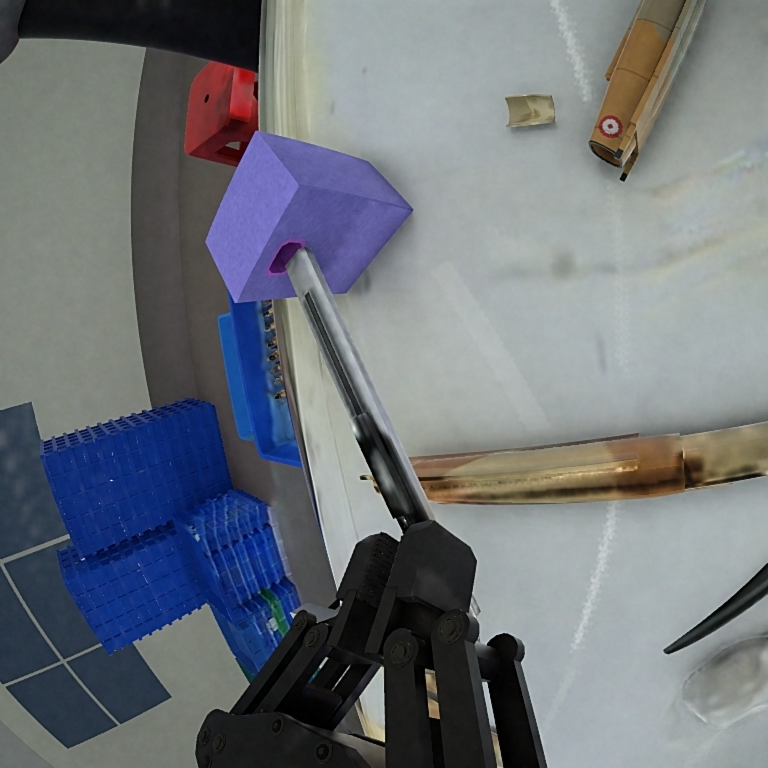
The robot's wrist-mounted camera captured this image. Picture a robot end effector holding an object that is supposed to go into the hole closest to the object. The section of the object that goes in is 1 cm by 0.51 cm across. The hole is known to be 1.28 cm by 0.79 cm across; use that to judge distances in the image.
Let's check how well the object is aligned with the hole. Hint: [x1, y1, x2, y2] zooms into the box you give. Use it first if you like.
[220, 180, 390, 350]
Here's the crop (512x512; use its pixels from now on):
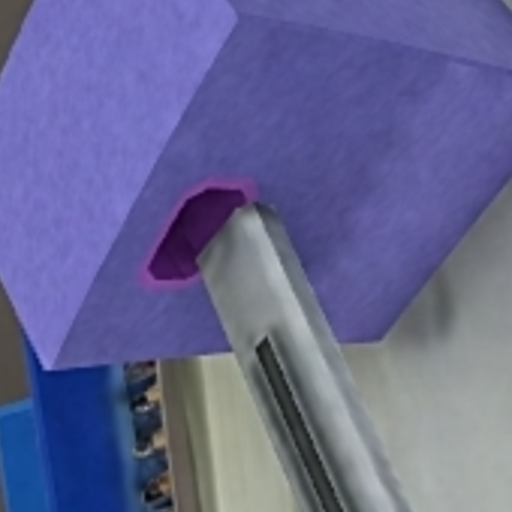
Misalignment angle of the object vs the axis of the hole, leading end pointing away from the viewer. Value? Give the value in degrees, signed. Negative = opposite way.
-1
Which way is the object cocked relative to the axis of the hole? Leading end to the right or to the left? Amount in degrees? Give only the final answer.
8° right
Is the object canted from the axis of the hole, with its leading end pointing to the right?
yes
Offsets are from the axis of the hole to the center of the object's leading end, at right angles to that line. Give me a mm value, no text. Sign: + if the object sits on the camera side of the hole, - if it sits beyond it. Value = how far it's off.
2.5
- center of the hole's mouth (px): (196, 235)
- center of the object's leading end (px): (235, 237)
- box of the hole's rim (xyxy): [147, 187, 247, 280]
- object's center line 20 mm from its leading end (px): (308, 403)
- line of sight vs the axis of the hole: 54°
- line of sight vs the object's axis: 56°
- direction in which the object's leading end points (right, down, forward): [-0.42, -0.89, 0.19]
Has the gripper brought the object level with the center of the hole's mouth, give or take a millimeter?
no
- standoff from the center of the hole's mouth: 4.6 mm
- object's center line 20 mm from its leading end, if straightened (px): (334, 388)
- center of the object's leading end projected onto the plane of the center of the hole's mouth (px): (215, 206)
